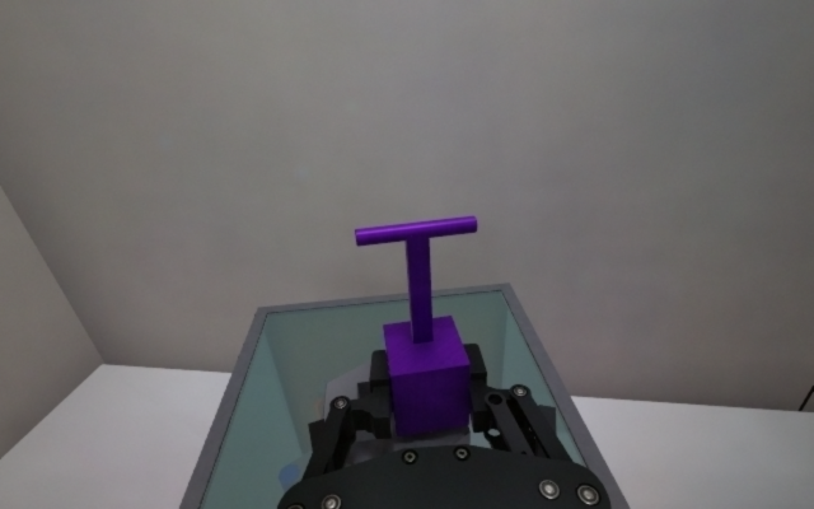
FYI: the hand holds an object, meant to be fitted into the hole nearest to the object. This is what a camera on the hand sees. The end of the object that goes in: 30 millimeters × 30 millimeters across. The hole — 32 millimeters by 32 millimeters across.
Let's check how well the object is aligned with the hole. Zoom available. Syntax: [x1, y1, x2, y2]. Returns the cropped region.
[250, 119, 640, 509]
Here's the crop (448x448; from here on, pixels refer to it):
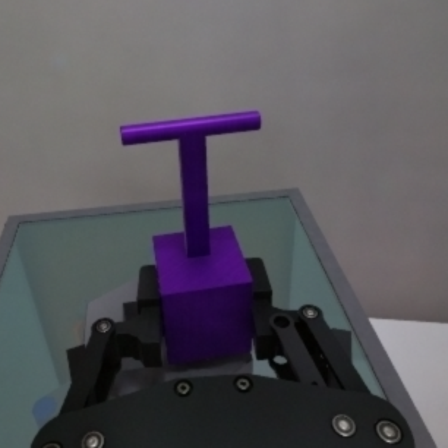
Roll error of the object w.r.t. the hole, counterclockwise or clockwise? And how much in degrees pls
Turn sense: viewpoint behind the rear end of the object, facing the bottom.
2° counterclockwise
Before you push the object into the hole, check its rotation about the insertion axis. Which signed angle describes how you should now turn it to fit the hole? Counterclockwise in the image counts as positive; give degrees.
-2°
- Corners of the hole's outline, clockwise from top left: x=122, y=302, x=198, y=293, x=209, y=359, x=122, y=370
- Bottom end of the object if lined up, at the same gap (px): x=162, y=320
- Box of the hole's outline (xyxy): [122, 293, 209, 370]
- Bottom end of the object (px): x=202, y=325
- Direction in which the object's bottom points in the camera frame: [0.06, 0.87, 0.49]
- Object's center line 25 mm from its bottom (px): x=200, y=276
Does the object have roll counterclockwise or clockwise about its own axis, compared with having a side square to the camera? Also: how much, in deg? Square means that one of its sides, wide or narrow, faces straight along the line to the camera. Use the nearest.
8° counterclockwise
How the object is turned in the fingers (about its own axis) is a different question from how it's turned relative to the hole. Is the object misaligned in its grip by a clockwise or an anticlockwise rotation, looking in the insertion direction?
Anticlockwise
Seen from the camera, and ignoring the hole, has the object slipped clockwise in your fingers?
No
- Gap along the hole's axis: 4.6 mm
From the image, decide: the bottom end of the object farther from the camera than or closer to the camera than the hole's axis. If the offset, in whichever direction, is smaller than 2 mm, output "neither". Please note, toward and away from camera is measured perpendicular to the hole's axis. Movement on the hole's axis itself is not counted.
Closer
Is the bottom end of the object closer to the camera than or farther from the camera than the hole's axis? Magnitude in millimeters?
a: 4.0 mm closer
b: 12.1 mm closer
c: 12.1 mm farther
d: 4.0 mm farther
a
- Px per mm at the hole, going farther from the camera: 2.1
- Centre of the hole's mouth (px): x=163, y=328
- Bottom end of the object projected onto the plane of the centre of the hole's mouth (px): x=203, y=333
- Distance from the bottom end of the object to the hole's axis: 15.8 mm
